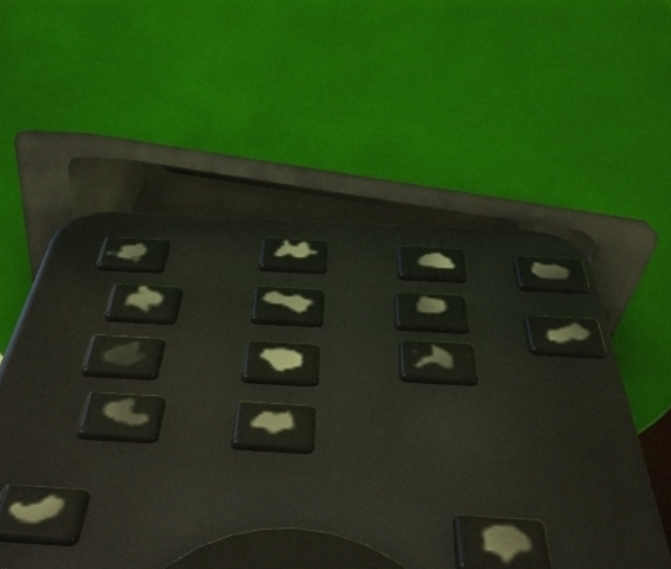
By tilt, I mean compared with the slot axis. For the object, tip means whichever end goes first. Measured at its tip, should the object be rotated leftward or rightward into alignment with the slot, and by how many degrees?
Rightward, 4°
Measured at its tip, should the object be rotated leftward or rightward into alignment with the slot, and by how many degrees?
Rightward, 4°
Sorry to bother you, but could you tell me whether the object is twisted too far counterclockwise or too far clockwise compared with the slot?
Counterclockwise
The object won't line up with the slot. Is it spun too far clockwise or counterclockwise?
It's spun 5° too far counterclockwise.
